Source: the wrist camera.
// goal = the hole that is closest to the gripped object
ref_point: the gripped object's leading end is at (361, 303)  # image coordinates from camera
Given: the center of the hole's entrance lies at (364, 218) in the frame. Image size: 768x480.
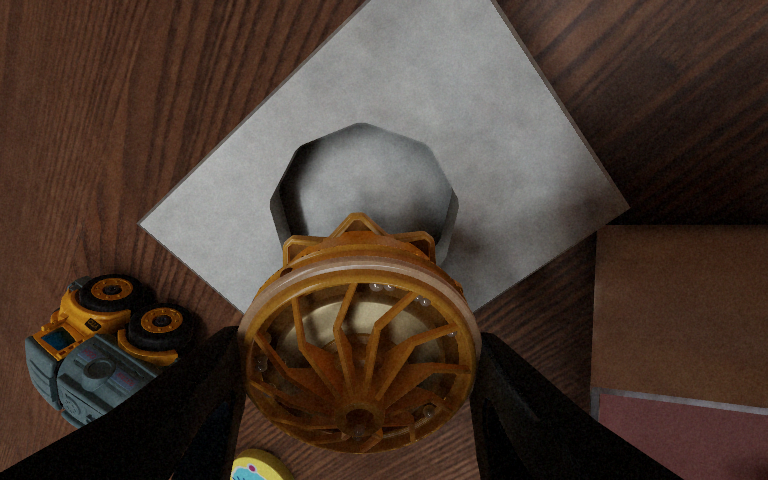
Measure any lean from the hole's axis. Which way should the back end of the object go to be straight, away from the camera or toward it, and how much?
Toward the camera, 3 degrees.

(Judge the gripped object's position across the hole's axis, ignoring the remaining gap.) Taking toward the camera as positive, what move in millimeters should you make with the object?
16.3 mm

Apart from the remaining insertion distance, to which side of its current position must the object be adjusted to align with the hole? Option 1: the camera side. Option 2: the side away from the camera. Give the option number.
1

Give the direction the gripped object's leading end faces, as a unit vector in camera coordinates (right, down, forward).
[-0.02, -0.45, 0.89]

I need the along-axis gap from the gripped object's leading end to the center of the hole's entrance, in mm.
17.3

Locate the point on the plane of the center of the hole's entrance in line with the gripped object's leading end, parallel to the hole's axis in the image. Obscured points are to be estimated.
(363, 271)

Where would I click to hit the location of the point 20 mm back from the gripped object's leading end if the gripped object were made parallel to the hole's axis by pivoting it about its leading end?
(358, 355)
